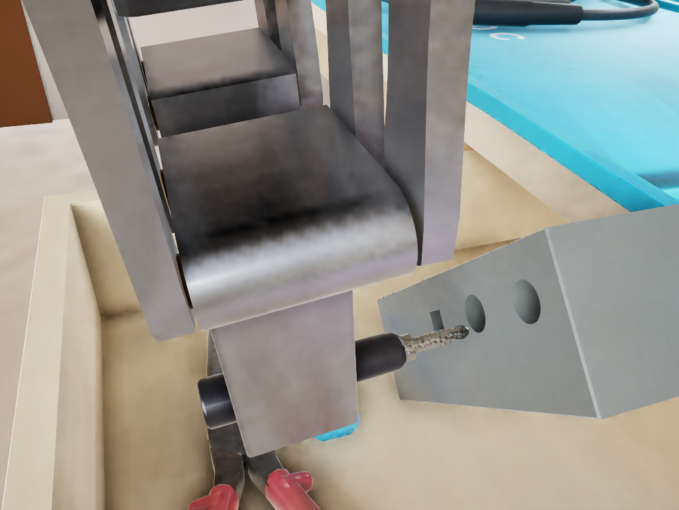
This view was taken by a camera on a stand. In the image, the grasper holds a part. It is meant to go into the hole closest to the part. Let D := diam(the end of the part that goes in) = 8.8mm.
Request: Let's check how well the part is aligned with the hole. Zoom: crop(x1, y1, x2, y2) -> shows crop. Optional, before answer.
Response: crop(320, 180, 590, 450)
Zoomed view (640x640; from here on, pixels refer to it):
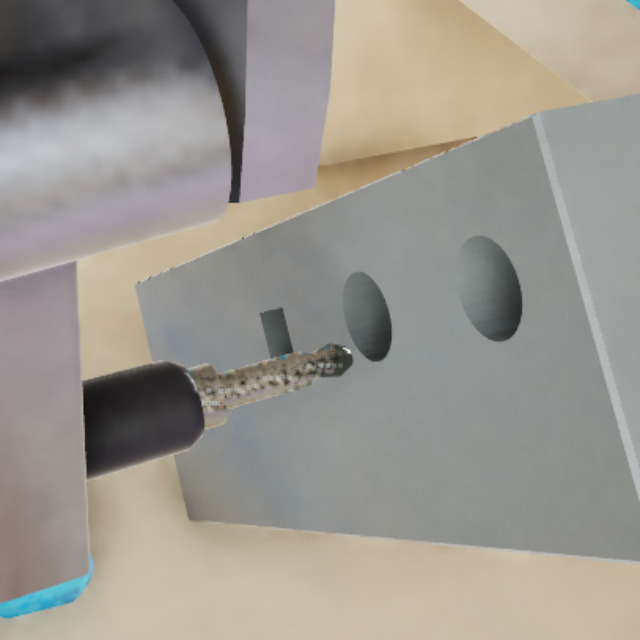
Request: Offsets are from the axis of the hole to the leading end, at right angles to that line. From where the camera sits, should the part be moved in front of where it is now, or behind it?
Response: behind
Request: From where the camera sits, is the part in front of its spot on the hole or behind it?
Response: in front
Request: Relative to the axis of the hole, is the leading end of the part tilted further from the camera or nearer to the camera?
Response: nearer
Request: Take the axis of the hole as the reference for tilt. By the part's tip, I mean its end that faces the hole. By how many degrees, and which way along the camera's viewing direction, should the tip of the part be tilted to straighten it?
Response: 3° away from the camera
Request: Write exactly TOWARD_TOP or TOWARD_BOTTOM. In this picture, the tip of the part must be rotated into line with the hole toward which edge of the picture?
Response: TOWARD_BOTTOM
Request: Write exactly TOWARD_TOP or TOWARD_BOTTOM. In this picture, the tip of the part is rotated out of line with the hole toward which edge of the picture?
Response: TOWARD_TOP
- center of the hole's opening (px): (366, 316)
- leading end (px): (349, 355)
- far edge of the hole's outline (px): (345, 321)
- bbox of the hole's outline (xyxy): [343, 271, 391, 361]
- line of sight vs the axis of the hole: 62 degrees
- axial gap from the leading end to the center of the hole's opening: 5.8 mm
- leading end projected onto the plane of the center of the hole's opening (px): (400, 344)
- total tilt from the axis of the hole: 4 degrees
